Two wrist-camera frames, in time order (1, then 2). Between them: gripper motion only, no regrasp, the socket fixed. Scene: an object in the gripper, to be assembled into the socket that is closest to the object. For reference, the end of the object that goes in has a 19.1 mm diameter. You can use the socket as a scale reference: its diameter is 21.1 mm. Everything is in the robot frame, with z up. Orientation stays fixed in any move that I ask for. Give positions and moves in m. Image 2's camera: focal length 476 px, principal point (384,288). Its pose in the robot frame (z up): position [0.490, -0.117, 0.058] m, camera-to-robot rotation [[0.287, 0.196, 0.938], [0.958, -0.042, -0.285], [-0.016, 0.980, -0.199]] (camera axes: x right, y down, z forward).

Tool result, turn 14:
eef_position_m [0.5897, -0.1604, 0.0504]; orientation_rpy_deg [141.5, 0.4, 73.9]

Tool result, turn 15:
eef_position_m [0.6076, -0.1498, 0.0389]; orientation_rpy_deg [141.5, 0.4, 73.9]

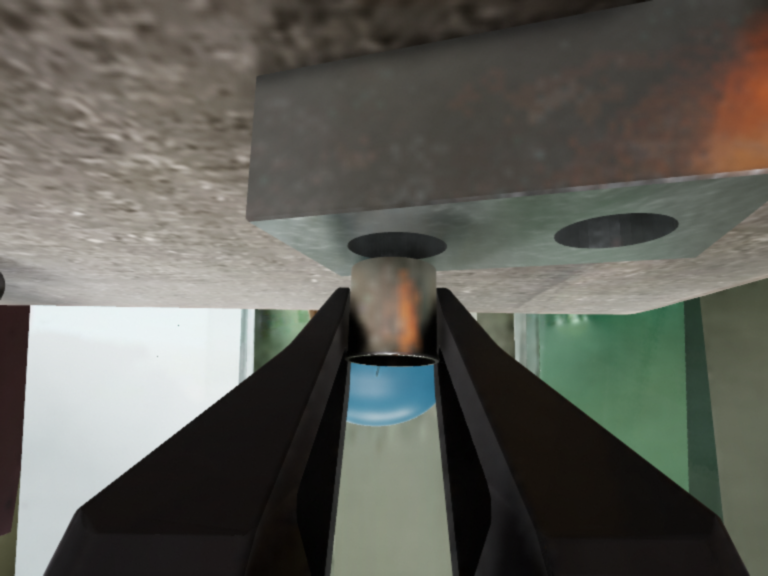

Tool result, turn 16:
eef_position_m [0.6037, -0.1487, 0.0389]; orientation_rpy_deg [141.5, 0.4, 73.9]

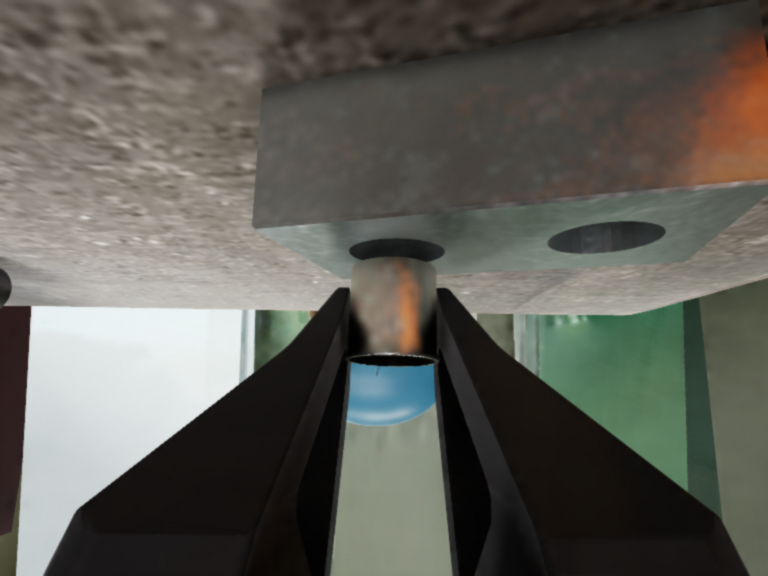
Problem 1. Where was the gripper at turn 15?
[0.6076, -0.1498, 0.0389]

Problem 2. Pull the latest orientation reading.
[141.5, 0.4, 73.9]
